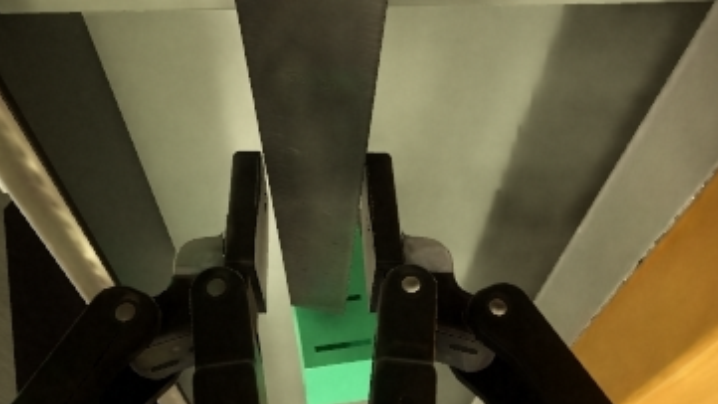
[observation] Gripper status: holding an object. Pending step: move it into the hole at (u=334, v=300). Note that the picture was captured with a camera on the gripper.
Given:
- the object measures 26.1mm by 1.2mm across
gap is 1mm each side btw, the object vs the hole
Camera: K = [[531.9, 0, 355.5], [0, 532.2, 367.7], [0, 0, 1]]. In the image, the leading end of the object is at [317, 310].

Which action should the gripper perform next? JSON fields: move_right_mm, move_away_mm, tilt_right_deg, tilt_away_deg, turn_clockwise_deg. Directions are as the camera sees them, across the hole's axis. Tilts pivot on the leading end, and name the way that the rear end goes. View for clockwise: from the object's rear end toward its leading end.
{"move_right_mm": 8.1, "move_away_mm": 13.2, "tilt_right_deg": 0, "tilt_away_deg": 16, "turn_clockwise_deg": -20}
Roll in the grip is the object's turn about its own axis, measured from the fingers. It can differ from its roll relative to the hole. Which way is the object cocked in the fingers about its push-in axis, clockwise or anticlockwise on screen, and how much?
clockwise, 12.4°
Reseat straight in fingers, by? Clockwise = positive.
-12.4°
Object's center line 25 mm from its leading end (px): [317, 292]
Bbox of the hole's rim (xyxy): [306, 294, 361, 306]
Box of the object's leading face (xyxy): [290, 303, 344, 316]
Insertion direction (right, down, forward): [-0.05, 0.45, 0.89]
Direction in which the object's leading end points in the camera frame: [-0.06, 0.20, 0.98]
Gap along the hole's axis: 11 mm
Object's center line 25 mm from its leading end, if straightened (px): [317, 278]
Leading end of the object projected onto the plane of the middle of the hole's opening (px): [318, 322]
